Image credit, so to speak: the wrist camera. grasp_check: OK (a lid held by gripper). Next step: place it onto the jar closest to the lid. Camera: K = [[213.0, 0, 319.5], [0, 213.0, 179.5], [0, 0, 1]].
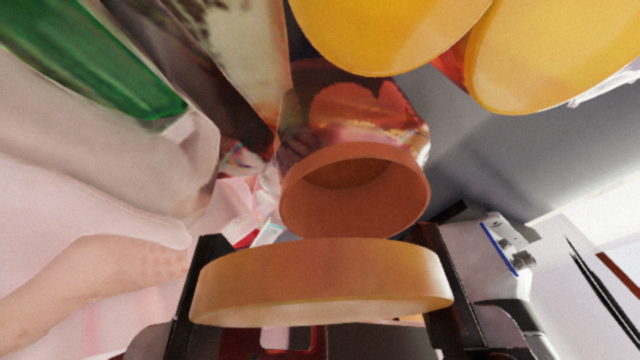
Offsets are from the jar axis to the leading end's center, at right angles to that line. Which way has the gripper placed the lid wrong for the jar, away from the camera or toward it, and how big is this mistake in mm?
Toward the camera, 10.2 mm.
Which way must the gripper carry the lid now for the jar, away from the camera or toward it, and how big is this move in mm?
Away from the camera, 10.2 mm.
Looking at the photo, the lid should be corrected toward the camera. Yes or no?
No
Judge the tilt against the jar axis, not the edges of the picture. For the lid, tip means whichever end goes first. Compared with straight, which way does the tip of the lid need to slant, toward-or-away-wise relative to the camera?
Away from the camera
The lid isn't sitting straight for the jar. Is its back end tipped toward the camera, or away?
Away
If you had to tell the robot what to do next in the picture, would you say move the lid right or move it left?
I'd say move it right.
